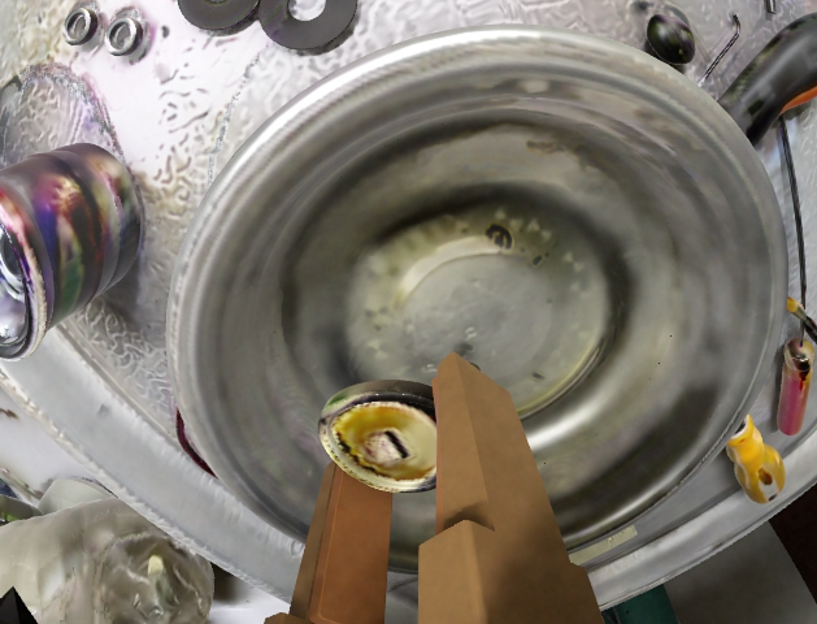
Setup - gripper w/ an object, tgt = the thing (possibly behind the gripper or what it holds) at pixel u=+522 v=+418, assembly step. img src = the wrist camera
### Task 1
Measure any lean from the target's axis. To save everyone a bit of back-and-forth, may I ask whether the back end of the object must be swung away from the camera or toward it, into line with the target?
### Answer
Away

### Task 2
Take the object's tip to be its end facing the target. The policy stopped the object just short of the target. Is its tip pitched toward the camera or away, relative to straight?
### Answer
Its tip is pitched away from the camera.

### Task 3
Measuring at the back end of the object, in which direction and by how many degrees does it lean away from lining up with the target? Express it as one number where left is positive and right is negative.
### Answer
+4°

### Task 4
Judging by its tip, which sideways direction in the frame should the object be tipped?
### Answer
Left

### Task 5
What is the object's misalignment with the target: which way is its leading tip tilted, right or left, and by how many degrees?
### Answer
Right, 4 degrees

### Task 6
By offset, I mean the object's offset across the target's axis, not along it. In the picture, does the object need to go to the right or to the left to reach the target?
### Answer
It needs to go to the right.

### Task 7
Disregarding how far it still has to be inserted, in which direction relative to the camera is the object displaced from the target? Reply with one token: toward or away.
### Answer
toward

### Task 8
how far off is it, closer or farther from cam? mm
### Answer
closer, 7.3 mm
